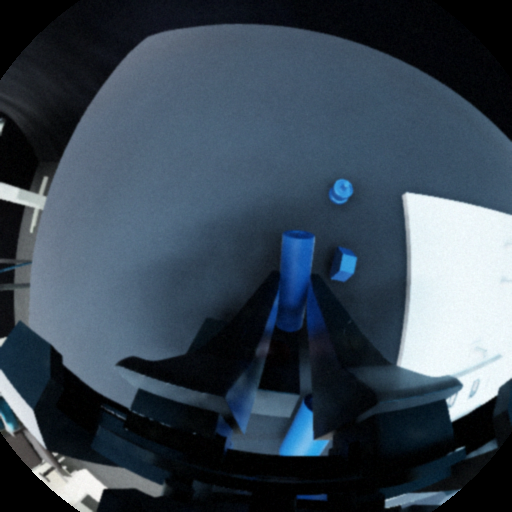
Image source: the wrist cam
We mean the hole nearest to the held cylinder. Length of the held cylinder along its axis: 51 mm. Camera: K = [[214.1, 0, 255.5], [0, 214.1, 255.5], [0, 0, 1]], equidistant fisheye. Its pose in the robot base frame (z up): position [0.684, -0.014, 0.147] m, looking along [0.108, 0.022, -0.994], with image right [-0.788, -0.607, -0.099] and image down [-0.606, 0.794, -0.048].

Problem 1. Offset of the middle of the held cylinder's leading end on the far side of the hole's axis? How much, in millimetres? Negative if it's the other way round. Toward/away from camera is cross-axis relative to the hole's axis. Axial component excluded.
5.0
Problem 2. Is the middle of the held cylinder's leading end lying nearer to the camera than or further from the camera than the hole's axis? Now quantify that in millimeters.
Further, 5.0 mm
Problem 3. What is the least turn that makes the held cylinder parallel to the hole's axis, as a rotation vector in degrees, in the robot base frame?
[2, -1, -4]
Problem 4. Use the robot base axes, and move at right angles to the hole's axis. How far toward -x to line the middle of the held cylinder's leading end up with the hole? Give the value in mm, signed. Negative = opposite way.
-3.7
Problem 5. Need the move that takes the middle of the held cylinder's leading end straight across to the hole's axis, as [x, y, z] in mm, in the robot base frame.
[3.7, 4.1, 4.2]
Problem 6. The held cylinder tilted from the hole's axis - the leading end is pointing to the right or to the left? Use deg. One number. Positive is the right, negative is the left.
4
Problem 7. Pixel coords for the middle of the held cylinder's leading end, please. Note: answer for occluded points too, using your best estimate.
[288, 324]
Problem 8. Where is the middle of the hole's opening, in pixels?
[274, 351]
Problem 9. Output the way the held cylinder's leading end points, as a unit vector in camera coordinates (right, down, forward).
[-0.02, 0.93, 0.37]
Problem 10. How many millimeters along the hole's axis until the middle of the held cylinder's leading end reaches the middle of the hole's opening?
17.2 mm
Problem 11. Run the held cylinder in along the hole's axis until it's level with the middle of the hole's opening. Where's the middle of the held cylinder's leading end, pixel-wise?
[283, 346]
